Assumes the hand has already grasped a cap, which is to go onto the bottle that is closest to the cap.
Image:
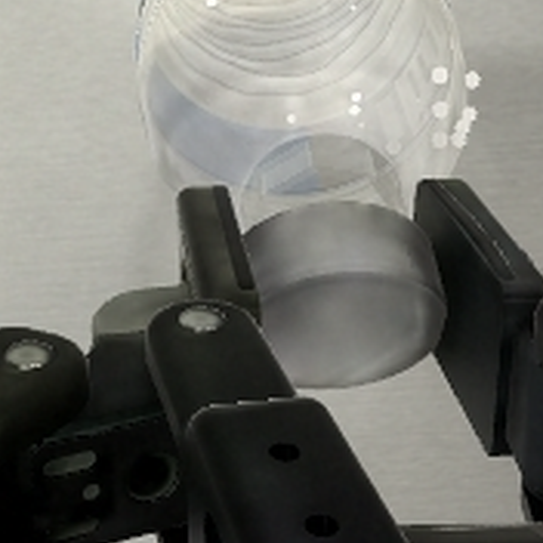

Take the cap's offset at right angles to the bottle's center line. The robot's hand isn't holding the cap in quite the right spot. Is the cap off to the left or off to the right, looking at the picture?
It's off to the left.
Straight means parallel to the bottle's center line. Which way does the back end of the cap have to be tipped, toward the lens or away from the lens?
Toward the lens
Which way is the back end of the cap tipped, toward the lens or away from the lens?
Away from the lens
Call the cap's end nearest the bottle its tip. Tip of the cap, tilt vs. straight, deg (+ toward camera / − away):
21°
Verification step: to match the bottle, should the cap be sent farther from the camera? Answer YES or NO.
YES
